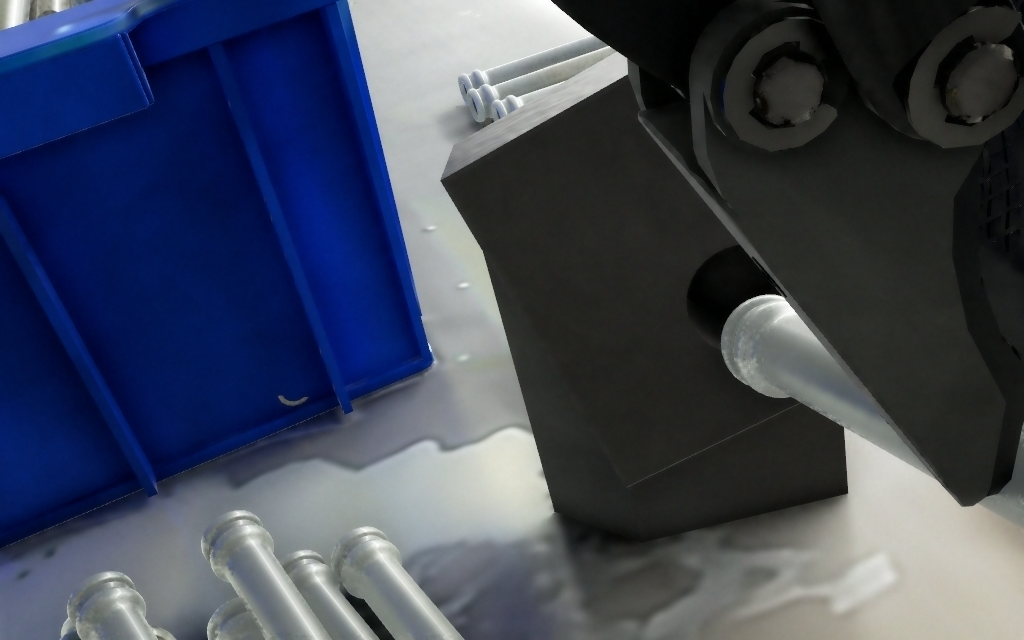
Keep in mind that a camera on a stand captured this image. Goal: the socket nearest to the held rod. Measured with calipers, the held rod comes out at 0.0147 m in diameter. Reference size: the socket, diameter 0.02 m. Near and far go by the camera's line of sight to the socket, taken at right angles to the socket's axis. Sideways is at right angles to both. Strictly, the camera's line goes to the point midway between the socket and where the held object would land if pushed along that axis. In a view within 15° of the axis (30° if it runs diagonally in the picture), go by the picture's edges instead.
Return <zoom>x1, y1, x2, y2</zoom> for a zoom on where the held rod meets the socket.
<zoom>510, 100, 880, 470</zoom>
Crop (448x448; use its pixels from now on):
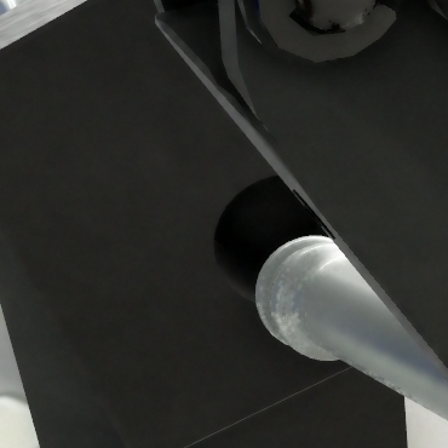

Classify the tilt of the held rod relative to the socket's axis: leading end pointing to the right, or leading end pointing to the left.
left

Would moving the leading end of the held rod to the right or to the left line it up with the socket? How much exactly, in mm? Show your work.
Leading end at (306, 290), socket at (283, 241)
Gap along the axis ≈ 18.8 mm
Pushed straight in, it lands at (281, 243)
Its miss has a component of 3.1 px to the left
Scale that way ≈ 7.11 px/mm
Offset = 3.1 / 7.11 = 0.4 mm
Answer: 0.4 mm right

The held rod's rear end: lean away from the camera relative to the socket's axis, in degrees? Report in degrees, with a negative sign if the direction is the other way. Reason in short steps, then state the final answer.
Leading end at (306, 290)
20 mm back along its center line: (370, 320)
If it were straight, that would be at (341, 353)
The difference has a component of 13.4 px nearer to the camera
At about 7.87 px/mm, that's 13.4 / 7.87 = 1.7 mm
Its rear end leans asin(1.7 / 20) = 5° that way, so its leading end points further from the camera
Answer: -5

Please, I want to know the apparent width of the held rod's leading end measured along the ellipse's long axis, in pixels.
115

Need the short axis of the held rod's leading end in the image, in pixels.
106

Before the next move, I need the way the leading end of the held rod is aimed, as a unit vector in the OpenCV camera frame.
[-0.14, -0.15, 0.98]
